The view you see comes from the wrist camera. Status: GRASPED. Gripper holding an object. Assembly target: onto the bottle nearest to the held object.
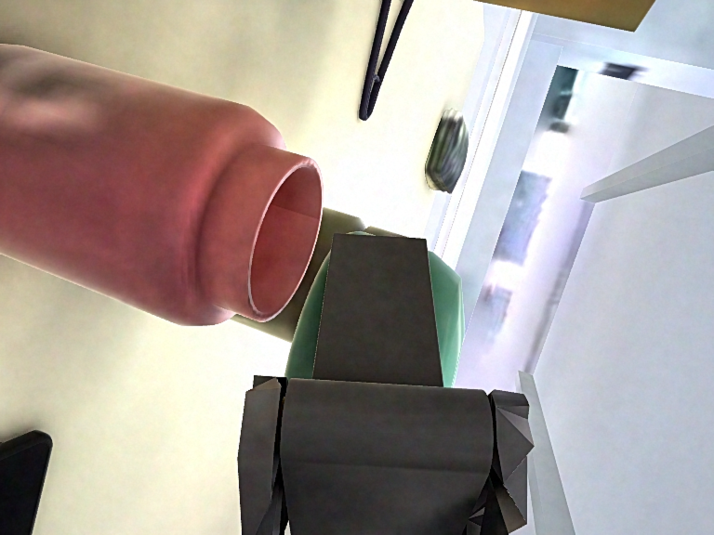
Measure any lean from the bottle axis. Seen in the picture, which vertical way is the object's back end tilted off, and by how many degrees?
Up, 4°
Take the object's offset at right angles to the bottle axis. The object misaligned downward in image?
Yes
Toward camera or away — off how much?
2 mm toward the camera.
